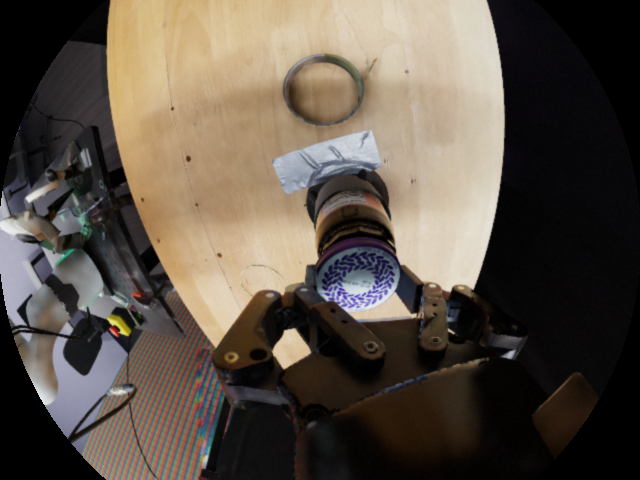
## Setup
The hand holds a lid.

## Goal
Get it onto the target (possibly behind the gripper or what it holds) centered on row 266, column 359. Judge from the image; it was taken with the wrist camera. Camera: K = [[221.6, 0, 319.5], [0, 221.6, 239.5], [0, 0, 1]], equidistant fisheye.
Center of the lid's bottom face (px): (357, 275)
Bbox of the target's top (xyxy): [319, 231, 397, 294]
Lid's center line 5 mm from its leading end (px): (358, 279)
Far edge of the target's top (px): (362, 294)
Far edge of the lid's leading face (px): (361, 304)
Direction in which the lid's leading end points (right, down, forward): [-0.02, -0.49, 0.87]
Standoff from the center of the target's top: 3 mm
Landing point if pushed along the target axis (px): (356, 272)
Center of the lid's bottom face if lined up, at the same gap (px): (359, 268)
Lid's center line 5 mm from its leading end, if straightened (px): (357, 279)
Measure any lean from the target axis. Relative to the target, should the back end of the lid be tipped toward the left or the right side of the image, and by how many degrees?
Toward the left side, 4 degrees
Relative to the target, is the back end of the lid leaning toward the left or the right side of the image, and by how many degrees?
Toward the right side, 4 degrees
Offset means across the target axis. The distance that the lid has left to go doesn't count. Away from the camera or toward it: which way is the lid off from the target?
away
